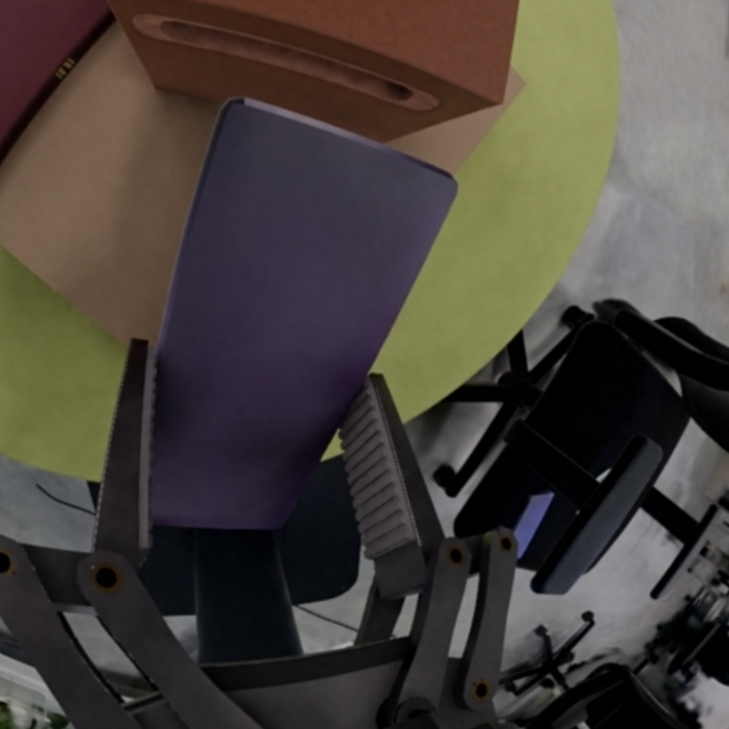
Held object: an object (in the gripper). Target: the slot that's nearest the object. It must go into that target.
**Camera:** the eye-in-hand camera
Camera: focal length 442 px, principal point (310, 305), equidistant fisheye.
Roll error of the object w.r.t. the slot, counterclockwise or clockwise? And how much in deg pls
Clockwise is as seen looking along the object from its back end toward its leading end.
clockwise, 8 degrees
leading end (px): (355, 134)
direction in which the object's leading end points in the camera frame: [0.34, -0.84, -0.42]
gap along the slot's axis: 15.0 mm
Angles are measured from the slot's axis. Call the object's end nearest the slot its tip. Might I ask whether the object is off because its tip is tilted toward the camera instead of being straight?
Yes
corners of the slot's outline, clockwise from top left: (157, 18), (420, 92), (399, 103), (164, 38)
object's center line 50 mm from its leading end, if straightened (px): (303, 336)
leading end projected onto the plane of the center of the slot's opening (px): (370, 77)
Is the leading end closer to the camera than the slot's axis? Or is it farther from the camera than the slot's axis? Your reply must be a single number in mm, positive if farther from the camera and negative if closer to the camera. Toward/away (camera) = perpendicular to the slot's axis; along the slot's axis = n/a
-1.1
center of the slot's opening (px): (288, 57)
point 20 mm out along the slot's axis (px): (267, 133)
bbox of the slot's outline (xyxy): [157, 18, 420, 103]
